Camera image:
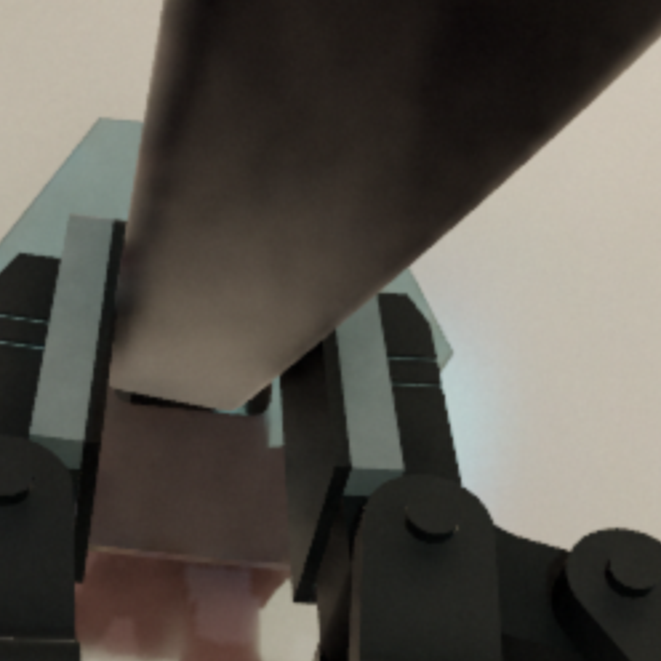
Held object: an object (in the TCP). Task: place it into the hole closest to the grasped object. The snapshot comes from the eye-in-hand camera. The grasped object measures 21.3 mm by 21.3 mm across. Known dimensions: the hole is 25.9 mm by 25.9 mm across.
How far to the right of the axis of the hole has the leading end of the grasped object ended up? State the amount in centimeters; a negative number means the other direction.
-0.16

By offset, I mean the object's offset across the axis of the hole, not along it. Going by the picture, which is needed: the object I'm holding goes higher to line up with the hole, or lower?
higher

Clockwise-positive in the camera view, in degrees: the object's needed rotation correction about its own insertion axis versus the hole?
-5.0°

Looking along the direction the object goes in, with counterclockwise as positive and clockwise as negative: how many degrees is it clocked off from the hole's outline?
-5.0°

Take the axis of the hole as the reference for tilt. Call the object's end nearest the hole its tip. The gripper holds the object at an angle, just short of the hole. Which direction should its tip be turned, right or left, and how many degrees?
Right, 6.4 degrees

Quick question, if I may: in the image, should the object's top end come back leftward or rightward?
It should come back 6.4° leftward.

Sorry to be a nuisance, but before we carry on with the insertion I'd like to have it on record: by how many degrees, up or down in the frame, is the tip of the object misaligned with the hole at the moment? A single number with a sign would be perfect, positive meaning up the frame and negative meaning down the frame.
+2.4°

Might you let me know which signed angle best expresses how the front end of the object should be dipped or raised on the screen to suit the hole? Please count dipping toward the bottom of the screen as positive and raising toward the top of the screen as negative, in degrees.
+2.4°

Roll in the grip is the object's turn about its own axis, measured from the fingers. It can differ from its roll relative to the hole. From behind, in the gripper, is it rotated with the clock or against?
with

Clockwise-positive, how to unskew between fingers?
-5.5°
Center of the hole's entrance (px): (198, 333)
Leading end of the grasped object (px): (184, 331)
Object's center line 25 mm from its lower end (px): (199, 302)

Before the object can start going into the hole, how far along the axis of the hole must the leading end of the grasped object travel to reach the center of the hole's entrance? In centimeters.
Unclear when looking along the axis: about 0.30 to 2.60 cm. A look from the side would help.
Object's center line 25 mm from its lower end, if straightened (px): (178, 294)
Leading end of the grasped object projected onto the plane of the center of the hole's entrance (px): (188, 357)
